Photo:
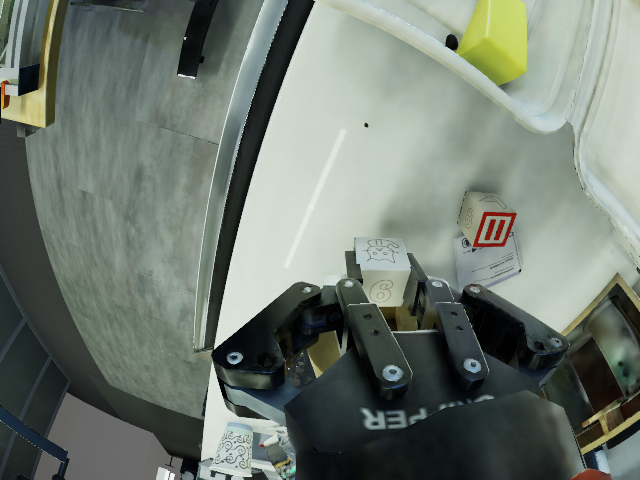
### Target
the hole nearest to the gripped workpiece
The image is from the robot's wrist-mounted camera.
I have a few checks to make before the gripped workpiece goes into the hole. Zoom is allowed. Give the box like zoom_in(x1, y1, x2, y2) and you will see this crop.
zoom_in(300, 220, 460, 380)
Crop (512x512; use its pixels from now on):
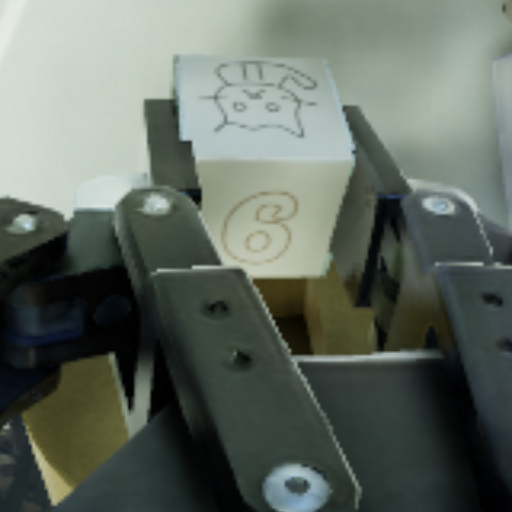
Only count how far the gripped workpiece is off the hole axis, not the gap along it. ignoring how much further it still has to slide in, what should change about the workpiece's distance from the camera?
make it closer
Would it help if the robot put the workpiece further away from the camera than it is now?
No
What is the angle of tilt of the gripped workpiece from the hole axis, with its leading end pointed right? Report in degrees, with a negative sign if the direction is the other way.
-8
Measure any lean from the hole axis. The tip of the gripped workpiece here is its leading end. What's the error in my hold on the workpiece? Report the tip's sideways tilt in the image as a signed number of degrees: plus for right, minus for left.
-8°
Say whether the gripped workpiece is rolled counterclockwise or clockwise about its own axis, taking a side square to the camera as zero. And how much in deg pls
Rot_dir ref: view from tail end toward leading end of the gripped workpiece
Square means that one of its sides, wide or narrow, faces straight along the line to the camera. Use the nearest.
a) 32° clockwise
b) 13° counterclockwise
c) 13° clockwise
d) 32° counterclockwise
b
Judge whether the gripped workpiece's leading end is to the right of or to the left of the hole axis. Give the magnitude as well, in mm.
0.2 mm left
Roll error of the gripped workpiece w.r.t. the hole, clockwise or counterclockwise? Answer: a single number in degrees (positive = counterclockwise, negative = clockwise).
-2
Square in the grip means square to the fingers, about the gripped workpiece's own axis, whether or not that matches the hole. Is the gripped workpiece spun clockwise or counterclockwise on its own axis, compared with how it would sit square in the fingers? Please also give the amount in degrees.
1° clockwise
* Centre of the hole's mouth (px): (242, 333)
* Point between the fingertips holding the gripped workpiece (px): (244, 150)
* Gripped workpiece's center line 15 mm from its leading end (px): (250, 165)
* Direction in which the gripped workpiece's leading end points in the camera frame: [0.00, 0.82, 0.58]
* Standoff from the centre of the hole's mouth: 23.8 mm
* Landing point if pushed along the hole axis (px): (241, 297)
